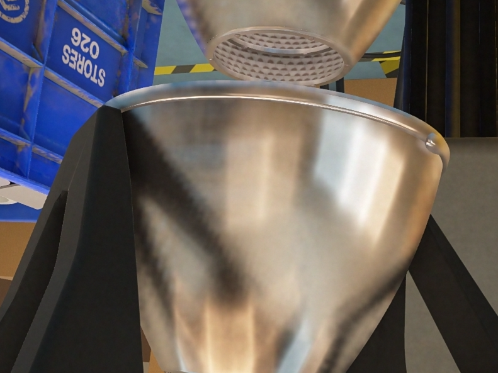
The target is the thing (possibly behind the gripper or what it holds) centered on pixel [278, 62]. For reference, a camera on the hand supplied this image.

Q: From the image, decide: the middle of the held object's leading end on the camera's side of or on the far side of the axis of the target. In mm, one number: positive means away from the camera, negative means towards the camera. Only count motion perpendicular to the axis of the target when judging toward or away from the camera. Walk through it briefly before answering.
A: Leading end at (269, 148), target at (278, 62)
Gap along the axis ≈ 20.4 mm
Pushed straight on, it lands at (277, 56)
Its miss has a component of 5.3 px towards the camera
Scale that way ≈ 1.86 px/mm
Offset = 5.3 / 1.86 = 2.8 mm
Answer: -2.8

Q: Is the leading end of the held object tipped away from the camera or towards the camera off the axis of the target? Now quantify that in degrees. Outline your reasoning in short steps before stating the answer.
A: If it were straight, the held object would be seen about 74° from end-on
It's seen about 73° from end-on
Its back end leans 74 - 73 = 1° towards the camera, so its leading end points away from the camera
Answer: Away, 1°

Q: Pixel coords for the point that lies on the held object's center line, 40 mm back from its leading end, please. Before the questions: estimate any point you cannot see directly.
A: (250, 351)

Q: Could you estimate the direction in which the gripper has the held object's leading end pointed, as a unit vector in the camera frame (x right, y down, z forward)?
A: [0.09, -0.95, 0.31]

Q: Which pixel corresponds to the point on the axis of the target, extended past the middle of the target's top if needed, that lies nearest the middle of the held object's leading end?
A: (270, 151)

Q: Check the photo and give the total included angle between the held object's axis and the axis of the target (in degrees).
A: 1°
